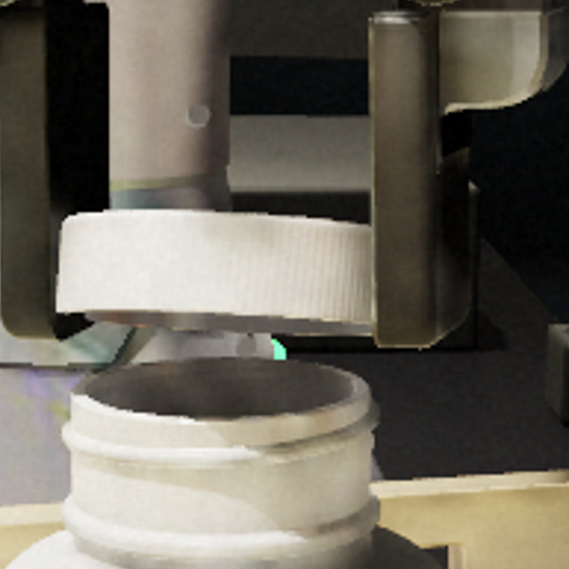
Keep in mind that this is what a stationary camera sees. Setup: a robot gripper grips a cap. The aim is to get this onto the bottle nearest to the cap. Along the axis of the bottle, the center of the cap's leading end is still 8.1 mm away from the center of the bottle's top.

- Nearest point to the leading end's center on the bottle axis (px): (220, 319)
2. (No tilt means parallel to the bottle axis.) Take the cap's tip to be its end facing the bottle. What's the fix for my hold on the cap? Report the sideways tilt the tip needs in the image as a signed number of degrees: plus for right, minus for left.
3°
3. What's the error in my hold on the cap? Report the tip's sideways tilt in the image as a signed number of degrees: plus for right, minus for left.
-3°
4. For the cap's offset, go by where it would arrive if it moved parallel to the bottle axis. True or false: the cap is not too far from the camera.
True
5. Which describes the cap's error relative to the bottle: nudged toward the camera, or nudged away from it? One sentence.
It's nudged toward the camera.
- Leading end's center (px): (231, 323)
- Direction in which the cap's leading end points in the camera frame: [-0.05, 0.99, -0.11]
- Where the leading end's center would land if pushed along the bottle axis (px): (231, 391)
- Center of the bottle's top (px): (220, 386)
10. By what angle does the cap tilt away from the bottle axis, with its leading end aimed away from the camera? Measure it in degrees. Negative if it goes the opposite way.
-14
